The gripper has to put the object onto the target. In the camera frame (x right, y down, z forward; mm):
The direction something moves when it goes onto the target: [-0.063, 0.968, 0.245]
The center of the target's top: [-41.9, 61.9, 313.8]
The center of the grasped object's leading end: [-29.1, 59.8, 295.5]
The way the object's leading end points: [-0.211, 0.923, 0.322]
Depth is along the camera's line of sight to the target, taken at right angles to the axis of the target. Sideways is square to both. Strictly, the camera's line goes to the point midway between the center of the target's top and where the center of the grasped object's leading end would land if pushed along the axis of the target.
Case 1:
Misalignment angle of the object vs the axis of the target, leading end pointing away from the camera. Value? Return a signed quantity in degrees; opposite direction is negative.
6
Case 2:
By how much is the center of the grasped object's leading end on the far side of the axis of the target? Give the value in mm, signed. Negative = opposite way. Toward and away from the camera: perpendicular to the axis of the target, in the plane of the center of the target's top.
-18.4
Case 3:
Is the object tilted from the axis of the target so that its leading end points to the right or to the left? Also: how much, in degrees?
Left, 8°
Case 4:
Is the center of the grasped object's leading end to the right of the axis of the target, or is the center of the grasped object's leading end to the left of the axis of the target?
Right
